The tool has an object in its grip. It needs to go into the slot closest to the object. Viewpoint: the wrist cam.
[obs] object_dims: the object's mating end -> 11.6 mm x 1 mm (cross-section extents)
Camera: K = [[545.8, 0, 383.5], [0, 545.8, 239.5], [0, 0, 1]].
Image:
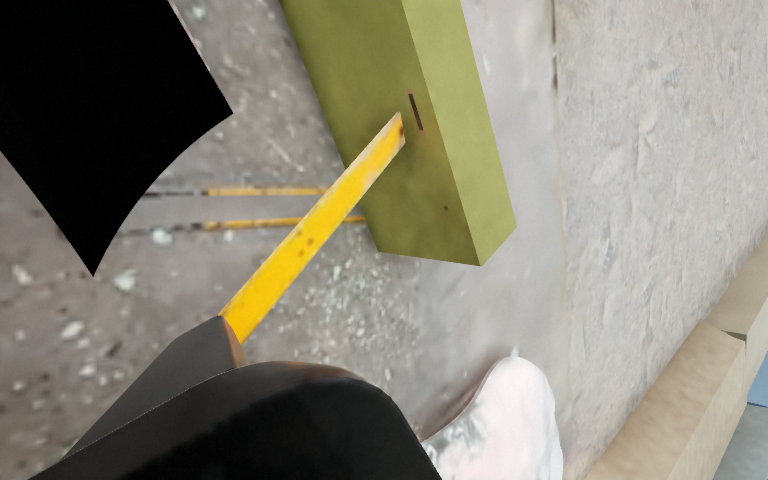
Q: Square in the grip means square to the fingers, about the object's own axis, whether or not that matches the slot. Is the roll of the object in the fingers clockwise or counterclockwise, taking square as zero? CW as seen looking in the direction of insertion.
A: Clockwise

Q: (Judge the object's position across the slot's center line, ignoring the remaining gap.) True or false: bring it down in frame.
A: False

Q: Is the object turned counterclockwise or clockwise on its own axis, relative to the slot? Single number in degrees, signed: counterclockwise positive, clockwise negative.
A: -14

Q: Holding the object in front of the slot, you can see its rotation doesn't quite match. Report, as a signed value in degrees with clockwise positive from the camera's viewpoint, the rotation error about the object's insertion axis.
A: +14 degrees

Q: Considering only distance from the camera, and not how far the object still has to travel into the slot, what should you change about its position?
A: Move it closer to the camera

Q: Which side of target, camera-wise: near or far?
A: Far.

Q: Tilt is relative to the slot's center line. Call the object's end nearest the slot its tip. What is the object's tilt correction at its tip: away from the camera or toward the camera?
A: The tip needs 8° toward the camera.

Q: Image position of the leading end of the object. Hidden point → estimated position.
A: (401, 127)

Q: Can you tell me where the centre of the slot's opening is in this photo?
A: (415, 112)

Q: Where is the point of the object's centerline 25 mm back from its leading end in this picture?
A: (366, 169)

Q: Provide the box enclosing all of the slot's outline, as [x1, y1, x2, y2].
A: [408, 93, 423, 130]

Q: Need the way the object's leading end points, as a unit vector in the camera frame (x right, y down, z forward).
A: [0.43, -0.63, 0.64]

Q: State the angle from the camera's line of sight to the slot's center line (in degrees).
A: 44

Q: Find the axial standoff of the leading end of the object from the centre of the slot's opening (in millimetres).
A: 2.9

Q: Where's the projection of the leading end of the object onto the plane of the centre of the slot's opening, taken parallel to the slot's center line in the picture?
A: (407, 123)

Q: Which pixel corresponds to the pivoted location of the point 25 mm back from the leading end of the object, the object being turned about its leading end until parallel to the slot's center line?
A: (351, 163)
